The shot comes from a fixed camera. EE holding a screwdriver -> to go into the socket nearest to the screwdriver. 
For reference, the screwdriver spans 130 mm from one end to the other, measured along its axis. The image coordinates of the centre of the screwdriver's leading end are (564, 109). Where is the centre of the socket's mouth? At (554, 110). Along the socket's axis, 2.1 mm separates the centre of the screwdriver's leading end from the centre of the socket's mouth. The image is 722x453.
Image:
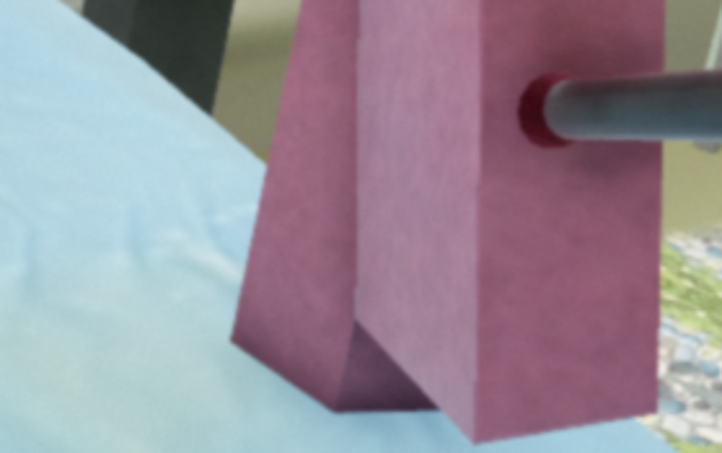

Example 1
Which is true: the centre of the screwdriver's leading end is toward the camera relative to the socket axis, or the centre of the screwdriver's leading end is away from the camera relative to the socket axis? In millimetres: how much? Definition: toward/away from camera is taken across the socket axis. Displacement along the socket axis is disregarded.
0 mm
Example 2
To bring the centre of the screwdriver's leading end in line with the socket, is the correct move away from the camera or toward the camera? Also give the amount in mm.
0 mm
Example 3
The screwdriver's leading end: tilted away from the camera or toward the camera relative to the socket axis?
Away
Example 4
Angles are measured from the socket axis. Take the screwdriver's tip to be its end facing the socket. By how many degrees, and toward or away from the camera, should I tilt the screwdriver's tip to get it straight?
3 degrees, toward the camera.
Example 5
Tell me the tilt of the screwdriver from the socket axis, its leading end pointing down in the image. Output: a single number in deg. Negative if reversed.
8
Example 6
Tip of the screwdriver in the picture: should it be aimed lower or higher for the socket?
higher
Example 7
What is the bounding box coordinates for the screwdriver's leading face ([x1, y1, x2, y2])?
[537, 80, 591, 138]
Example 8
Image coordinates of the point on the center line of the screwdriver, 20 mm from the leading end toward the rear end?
(650, 106)
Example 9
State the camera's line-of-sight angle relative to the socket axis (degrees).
25
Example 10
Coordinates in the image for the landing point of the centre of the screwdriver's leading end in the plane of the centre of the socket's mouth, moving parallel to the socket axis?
(557, 106)
